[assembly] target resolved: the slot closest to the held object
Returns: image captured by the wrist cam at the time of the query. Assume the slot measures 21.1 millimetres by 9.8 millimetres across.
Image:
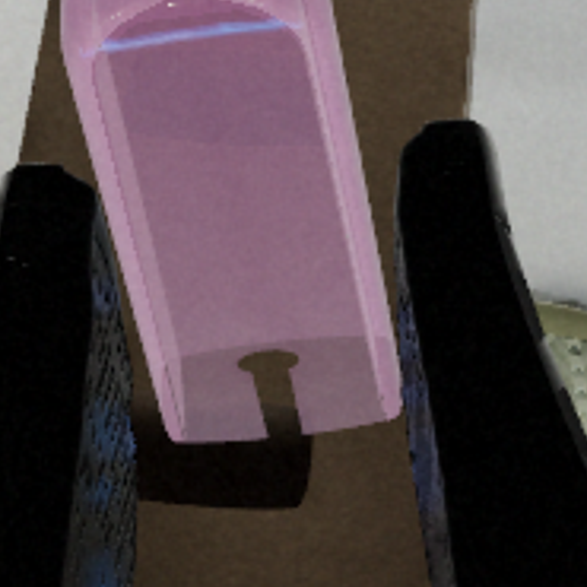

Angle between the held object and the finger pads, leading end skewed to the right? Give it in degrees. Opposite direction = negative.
1
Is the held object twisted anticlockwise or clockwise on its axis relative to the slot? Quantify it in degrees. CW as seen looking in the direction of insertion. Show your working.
Across its leading end, its midline runs from (161, 401) to (400, 375)
Matched to the slot, that would run from (162, 377) to (401, 399)
So it's rolled about 12° anticlockwise
=> anticlockwise, 12°
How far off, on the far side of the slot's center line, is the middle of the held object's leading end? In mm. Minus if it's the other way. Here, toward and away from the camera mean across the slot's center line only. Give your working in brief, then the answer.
Leading end at (280, 388), slot at (189, 448)
Gap along the axis ≈ 16.3 mm
Pushed straight in, it lands at (293, 452)
Its miss has a component of 31.7 px nearer to the camera
Scale that way ≈ 11.42 px/mm
Offset = 31.7 / 11.42 = 2.8 mm
=> -2.8
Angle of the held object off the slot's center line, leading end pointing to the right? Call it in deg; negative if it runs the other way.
1
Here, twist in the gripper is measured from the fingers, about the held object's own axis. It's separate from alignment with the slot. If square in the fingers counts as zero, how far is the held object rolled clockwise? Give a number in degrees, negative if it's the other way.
-3
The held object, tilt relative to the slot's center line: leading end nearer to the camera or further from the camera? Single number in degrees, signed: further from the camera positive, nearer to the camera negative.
1
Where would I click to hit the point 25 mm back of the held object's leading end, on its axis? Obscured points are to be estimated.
(255, 273)
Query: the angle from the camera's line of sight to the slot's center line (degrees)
19°
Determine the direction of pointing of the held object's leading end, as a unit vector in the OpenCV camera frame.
[0.10, 0.50, 0.86]
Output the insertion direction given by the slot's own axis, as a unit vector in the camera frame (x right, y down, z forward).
[0.10, 0.52, 0.85]
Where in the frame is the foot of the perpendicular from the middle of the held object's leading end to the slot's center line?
(168, 384)
